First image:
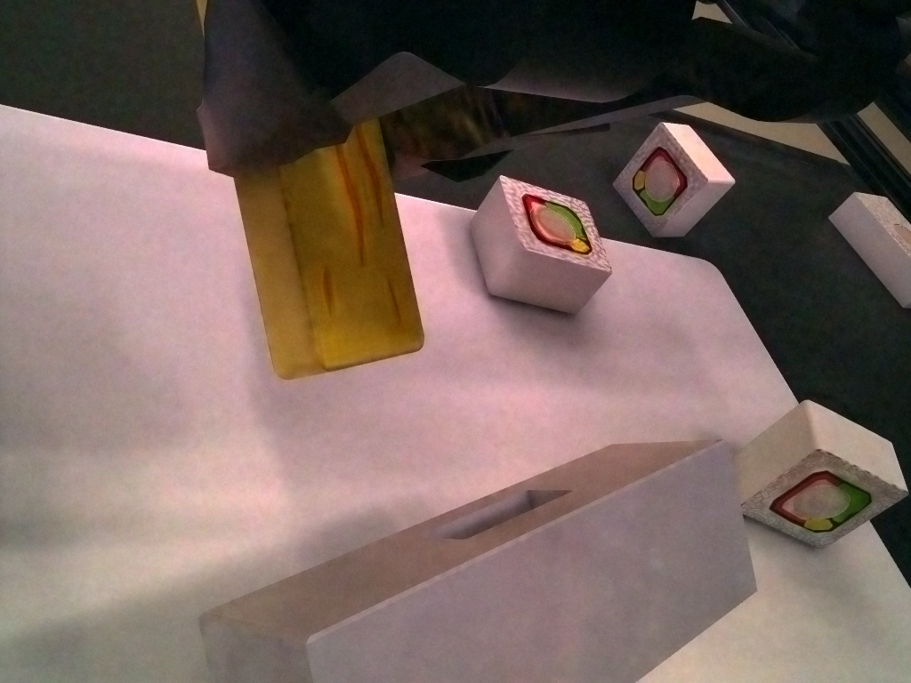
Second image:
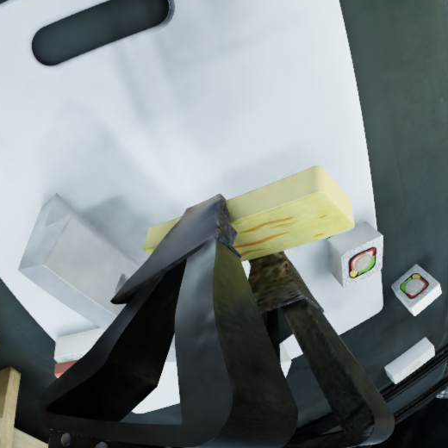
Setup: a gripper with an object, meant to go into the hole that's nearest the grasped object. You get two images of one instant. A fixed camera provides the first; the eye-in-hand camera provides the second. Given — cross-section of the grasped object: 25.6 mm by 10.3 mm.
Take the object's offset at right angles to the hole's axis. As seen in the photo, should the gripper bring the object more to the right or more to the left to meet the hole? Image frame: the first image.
It should bring it more to the right.
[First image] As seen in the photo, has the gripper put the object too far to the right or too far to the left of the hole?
It has put it too far to the left.
